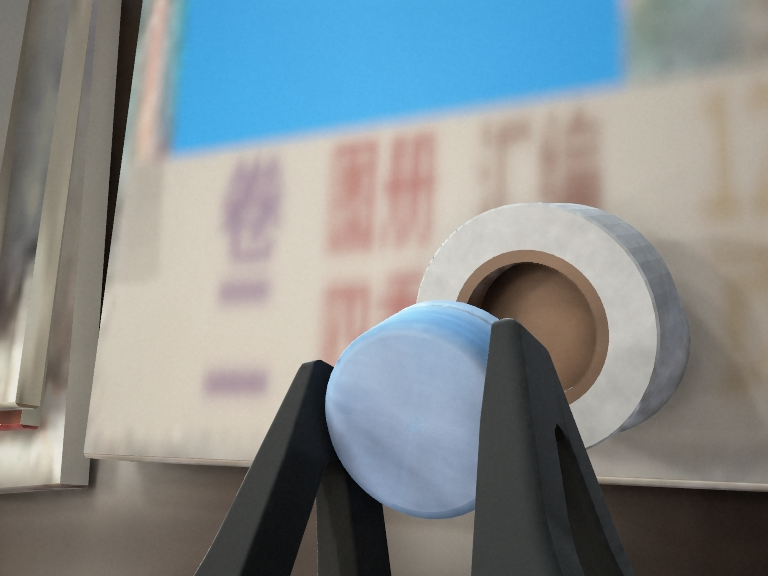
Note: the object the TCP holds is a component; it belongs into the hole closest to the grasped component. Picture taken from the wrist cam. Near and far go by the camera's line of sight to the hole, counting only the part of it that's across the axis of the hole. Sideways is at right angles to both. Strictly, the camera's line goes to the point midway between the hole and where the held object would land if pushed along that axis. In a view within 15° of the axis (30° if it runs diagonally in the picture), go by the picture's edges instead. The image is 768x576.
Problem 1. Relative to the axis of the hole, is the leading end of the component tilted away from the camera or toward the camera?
away

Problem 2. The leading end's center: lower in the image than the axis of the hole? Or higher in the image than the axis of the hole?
lower
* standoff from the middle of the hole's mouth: 54.0 mm
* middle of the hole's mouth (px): [526, 331]
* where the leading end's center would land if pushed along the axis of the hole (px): [556, 342]
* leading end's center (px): [449, 391]

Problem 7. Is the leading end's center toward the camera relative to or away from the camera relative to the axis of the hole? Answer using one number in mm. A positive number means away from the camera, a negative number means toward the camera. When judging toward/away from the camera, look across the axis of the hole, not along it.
-5.6

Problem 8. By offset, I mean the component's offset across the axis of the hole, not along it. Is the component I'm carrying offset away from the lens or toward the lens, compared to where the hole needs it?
It's offset toward the lens.
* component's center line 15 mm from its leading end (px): [415, 424]
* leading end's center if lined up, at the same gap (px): [411, 375]
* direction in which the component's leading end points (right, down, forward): [0.41, -0.20, 0.89]

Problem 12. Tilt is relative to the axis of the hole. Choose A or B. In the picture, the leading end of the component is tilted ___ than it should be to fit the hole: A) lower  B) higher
B
